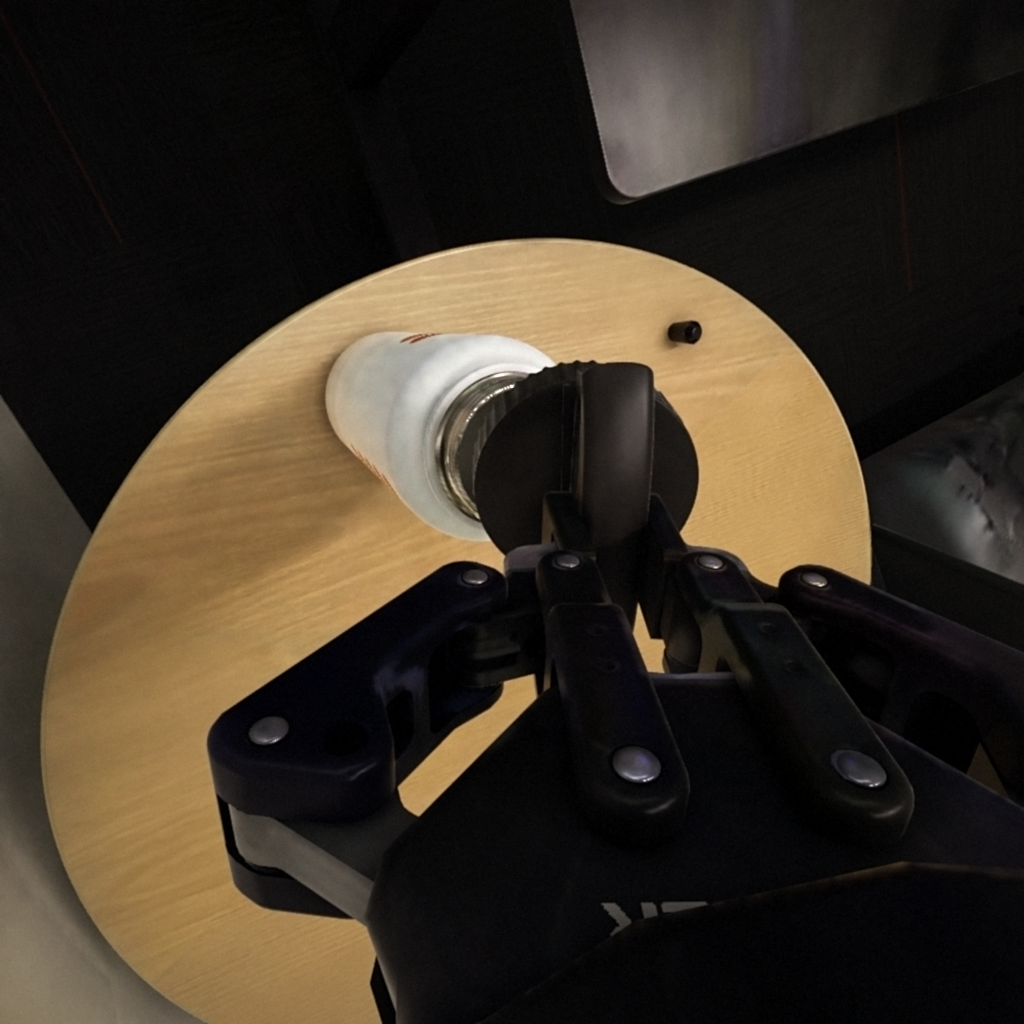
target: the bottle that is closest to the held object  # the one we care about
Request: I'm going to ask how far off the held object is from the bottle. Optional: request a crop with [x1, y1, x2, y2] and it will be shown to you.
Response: [350, 270, 810, 730]
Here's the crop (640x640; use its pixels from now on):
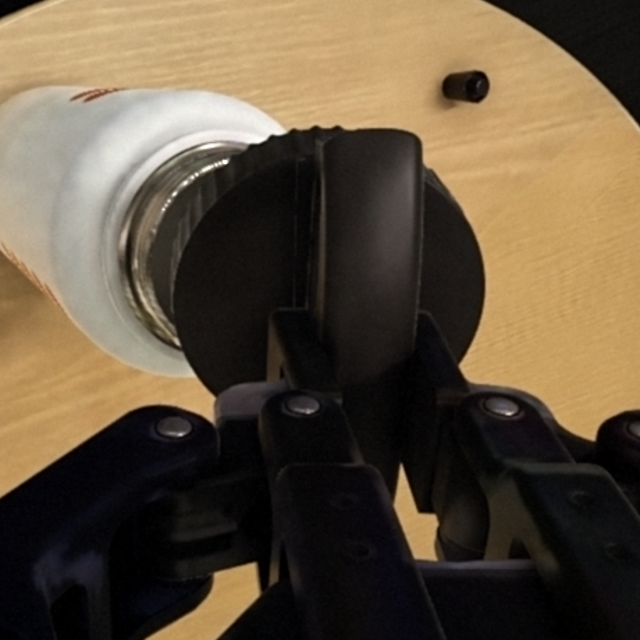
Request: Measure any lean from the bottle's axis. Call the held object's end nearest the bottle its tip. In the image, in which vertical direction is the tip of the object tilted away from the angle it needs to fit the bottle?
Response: Up
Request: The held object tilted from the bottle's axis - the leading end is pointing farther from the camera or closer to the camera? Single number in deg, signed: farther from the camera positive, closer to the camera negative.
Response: +15.1
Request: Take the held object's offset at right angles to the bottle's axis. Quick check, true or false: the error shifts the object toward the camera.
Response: True
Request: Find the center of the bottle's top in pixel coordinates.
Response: (243, 261)
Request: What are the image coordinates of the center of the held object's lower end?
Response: (318, 269)
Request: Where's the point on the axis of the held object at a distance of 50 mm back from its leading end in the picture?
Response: (350, 371)
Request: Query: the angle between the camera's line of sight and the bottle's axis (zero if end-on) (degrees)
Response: 26.4°
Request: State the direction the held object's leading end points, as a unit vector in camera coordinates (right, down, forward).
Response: [-0.03, -0.45, 0.89]
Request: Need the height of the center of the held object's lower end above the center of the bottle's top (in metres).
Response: 0.0426 m
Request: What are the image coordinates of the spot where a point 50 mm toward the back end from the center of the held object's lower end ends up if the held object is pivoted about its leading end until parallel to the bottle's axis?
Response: (446, 318)
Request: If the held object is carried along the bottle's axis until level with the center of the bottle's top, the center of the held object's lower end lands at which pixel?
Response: (244, 241)
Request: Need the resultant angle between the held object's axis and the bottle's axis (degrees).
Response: 23.8°
